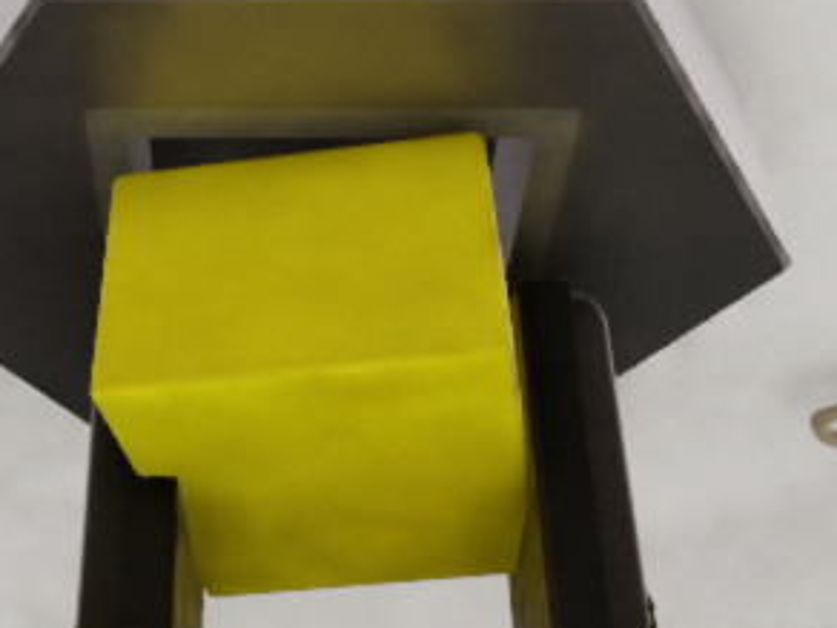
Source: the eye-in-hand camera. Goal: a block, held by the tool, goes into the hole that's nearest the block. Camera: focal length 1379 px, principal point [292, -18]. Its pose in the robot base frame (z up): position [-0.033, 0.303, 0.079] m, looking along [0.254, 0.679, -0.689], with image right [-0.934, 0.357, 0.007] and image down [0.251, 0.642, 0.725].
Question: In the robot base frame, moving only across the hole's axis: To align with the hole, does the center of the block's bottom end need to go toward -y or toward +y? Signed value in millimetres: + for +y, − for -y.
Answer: 1.9

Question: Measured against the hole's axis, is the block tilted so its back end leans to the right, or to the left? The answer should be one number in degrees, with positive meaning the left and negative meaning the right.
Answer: 0

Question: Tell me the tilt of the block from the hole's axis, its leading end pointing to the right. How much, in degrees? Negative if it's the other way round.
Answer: 0

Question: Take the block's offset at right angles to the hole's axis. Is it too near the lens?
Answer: Yes

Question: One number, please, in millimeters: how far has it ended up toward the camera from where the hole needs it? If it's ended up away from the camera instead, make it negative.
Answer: +2.2 mm

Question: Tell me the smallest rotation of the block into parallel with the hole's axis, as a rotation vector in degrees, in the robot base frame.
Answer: [-2, 0, 0]

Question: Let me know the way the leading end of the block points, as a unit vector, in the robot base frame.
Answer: [0.01, 0.03, -1.00]

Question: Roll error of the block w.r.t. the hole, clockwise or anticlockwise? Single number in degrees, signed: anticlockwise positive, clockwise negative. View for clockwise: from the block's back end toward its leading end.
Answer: 11

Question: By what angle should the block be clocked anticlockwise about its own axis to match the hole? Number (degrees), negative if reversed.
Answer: -11

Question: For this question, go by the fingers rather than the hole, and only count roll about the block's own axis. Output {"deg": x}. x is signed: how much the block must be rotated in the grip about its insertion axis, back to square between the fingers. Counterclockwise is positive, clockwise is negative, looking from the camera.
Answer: {"deg": -9}

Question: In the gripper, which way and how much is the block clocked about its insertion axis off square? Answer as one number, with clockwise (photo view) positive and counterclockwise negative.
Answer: -9°

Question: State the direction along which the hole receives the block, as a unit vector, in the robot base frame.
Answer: [0.00, 0.00, -1.00]

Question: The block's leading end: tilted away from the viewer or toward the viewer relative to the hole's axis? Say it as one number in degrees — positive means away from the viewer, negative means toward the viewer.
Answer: 2

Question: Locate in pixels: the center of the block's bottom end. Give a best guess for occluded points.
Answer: [332, 277]

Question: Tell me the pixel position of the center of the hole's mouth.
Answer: [325, 271]

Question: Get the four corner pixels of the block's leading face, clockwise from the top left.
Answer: [111, 171], [482, 125], [518, 366], [215, 397]

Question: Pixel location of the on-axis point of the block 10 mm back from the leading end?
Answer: [336, 396]

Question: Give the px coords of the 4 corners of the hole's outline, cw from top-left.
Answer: [126, 137], [536, 137], [482, 376], [157, 377]

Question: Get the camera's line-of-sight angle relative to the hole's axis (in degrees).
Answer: 58

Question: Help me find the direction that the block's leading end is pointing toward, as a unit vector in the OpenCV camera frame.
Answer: [0.00, -0.70, 0.71]

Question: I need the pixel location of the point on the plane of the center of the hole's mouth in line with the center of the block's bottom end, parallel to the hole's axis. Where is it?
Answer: [332, 256]

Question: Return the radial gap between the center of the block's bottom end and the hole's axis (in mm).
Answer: 2.2
